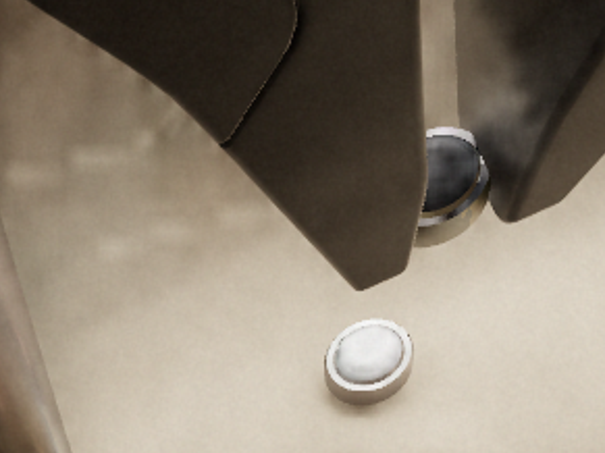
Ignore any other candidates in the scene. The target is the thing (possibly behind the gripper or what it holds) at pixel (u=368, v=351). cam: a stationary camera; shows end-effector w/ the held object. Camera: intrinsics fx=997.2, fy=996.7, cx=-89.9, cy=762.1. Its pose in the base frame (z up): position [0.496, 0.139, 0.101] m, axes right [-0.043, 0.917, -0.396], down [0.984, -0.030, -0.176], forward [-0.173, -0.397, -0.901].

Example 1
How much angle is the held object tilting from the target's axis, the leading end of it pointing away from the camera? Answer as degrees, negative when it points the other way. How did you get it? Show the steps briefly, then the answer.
Leading end at (429, 199)
10 mm back along its center line: (439, 116)
If it were straight, that would be at (438, 107)
The difference has a component of 9.0 px toward the camera
At about 12.09 px/mm, that's 9.0 / 12.09 = 0.7 mm
Its upper end leans asin(0.7 / 10) = 4° that way, so its leading end points away from the camera
Answer: 4
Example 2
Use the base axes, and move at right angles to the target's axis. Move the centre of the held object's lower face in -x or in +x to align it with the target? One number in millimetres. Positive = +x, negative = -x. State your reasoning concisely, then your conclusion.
Move right ≈ -4.2 mm, along [0.09, 1.00, 0.00]
Move away from the camera ≈ 0.7 mm, along [-1.00, 0.09, 0.00]
x: -4.2 × 0.09 + 0.7 × -1.0 = -1.1 mm
Answer: -1.1
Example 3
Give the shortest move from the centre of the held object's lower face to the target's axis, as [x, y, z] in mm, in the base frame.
[-1.1, -4.2, 0.0]
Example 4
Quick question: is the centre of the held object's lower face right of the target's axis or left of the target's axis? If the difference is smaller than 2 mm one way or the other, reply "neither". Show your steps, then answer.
Leading end at (429, 199), target at (368, 351)
Gap along the axis ≈ 23.4 mm
Pushed straight on, it lands at (412, 353)
Its miss has a component of 44.9 px right
Scale that way ≈ 10.57 px/mm
Offset = 44.9 / 10.57 = 4.2 mm
Answer: right
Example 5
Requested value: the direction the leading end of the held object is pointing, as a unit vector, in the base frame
[-0.08, 0.00, -1.00]
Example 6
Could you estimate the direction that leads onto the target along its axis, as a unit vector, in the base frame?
[0.00, 0.00, -1.00]
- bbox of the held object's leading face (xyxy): [371, 148, 489, 250]
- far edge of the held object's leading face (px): (432, 149)
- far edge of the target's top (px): (371, 314)
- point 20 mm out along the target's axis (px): (372, 227)
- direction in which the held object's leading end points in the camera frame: [0.40, 0.10, 0.91]
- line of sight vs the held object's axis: 33 degrees
